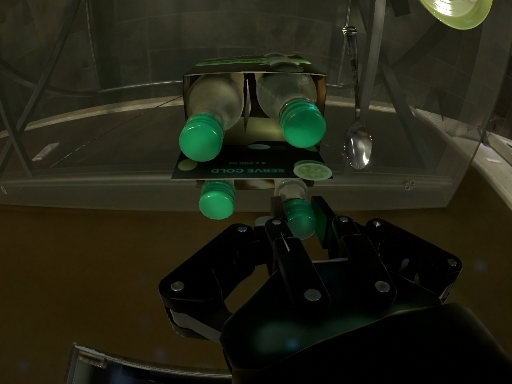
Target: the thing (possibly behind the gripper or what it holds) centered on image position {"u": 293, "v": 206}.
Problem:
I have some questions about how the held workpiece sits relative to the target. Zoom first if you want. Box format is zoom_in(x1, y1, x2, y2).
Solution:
zoom_in(260, 160, 360, 260)
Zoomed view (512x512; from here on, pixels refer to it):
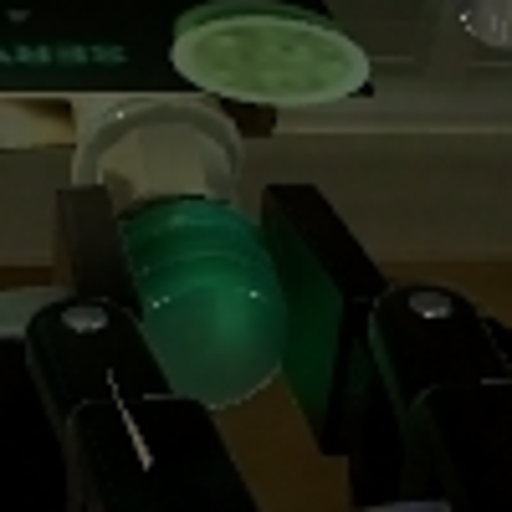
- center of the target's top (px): (173, 238)
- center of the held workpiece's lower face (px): (181, 268)
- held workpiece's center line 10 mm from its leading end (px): (192, 317)
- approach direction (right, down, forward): [-0.03, -0.65, 0.76]
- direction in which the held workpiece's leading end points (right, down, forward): [-0.03, -0.60, 0.80]
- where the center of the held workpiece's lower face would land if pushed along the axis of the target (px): (179, 259)
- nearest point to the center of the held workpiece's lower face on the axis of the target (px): (175, 247)

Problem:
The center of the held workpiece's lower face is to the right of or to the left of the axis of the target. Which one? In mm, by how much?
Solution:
right, 0.2 mm

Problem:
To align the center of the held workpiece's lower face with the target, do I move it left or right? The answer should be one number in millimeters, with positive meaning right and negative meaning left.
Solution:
-0.2

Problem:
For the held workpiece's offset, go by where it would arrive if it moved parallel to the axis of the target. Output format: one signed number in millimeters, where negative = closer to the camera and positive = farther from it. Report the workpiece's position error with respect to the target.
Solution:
4.4

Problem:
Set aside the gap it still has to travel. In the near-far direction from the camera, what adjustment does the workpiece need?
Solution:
Move it nearer the camera.
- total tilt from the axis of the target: 3°
